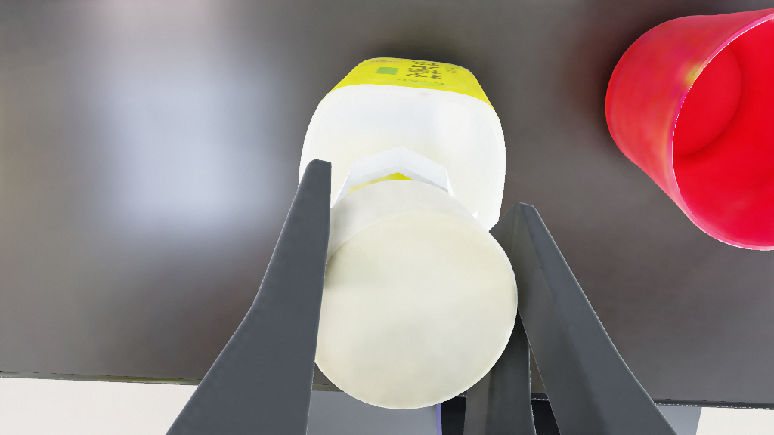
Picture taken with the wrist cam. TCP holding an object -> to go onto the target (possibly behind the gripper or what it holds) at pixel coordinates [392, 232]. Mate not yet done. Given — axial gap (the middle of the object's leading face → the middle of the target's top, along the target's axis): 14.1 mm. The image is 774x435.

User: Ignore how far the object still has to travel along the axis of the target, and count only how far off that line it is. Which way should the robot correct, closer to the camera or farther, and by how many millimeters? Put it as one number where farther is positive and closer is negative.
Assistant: -1.8 mm

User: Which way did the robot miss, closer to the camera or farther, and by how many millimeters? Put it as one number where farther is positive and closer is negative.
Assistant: +1.8 mm

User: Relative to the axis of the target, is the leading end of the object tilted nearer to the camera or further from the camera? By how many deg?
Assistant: Further, 5°

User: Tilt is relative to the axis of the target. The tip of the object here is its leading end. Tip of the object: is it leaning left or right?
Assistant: Left.

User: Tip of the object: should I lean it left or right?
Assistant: Right.

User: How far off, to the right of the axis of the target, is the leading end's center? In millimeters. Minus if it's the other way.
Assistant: 1.4

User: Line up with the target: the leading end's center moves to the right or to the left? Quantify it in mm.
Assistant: Left, 1.4 mm

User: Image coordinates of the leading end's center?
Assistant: (395, 269)

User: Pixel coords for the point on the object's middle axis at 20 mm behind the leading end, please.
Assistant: (414, 314)

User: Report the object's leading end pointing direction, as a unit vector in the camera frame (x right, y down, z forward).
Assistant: [-0.13, -0.27, 0.95]

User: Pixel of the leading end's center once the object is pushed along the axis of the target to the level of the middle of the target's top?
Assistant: (398, 241)

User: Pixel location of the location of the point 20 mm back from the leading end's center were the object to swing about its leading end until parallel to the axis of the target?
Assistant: (390, 322)

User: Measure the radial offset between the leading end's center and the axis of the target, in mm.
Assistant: 2.3 mm
